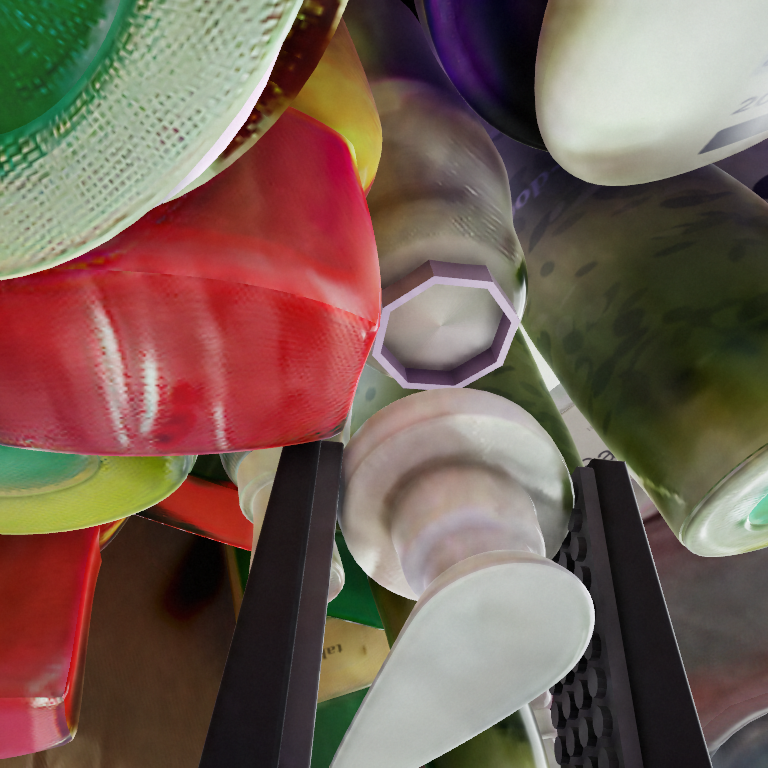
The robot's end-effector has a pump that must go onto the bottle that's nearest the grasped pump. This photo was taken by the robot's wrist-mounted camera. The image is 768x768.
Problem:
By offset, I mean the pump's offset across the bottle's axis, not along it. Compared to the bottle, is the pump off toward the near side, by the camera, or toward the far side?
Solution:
Toward the near side, 2.0 mm.
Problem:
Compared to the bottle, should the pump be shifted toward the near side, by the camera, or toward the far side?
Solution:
Toward the far side, 2.0 mm.
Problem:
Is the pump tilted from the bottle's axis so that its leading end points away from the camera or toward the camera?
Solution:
Away
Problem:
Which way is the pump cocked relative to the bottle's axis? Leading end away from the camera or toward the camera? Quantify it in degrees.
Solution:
Away, 14°
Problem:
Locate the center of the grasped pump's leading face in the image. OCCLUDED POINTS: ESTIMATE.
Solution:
(445, 483)
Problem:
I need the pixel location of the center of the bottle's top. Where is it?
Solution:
(445, 338)
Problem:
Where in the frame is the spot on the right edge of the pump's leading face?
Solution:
(555, 454)
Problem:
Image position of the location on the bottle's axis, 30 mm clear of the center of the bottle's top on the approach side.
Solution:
(484, 466)
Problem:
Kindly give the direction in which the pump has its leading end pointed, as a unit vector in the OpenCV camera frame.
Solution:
[-0.07, -0.47, 0.88]
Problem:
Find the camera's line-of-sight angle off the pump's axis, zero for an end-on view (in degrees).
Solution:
37°
